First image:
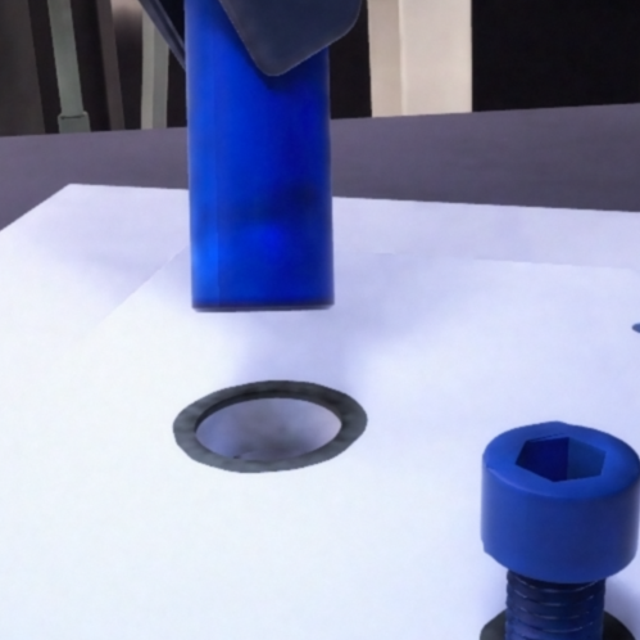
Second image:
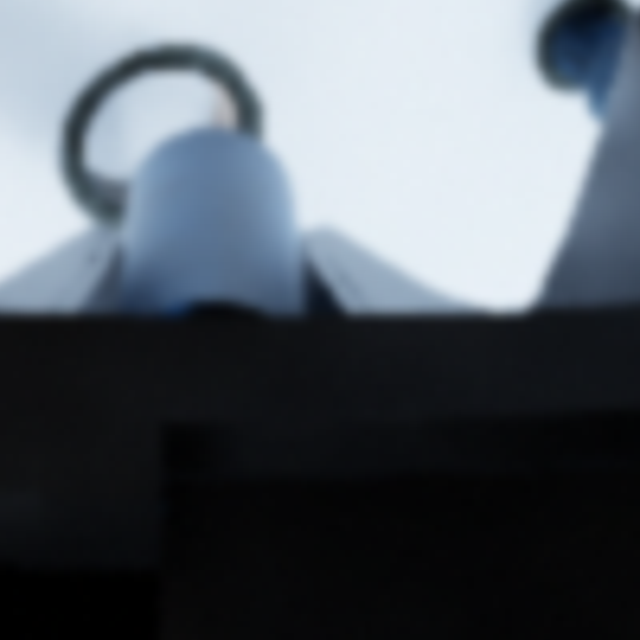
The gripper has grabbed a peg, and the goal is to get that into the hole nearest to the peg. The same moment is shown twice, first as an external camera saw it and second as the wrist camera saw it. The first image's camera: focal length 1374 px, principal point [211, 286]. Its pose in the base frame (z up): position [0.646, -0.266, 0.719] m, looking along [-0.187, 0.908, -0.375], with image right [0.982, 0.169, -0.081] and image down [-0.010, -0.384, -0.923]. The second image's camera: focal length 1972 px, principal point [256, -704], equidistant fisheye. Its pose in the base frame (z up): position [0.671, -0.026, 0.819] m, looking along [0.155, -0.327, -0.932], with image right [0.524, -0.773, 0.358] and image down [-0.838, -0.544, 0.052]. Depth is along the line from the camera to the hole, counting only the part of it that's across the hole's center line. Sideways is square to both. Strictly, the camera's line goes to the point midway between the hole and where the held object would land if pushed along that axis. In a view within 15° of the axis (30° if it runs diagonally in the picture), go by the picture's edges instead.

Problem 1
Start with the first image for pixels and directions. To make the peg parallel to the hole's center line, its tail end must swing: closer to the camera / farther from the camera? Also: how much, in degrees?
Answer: Closer, 23°
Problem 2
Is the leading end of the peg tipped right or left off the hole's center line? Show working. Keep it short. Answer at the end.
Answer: Leading end at [263, 310]
20 mm back along its center line: [258, 131]
If it were straight, that would be at [250, 137]
The difference has a component of 9.1 px right
At about 9.21 px/mm, that's 9.1 / 9.21 = 1.0 mm
Its tail end leans asin(1.0 / 20) = 3° that way, so its leading end points left
Final answer: Left
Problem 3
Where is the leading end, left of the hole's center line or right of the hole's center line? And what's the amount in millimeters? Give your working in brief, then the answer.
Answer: Leading end at [263, 310], hole at [267, 423]
Gap along the axis ≈ 14.1 mm
Pushed straight in, it lands at [271, 423]
Its miss has a component of 3.6 px right
Scale that way ≈ 8.69 px/mm
Offset = 3.6 / 8.69 = 0.4 mm
Final answer: Right, 0.4 mm
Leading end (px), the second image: [211, 202]
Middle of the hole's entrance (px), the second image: [162, 143]
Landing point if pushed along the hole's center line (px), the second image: [164, 140]
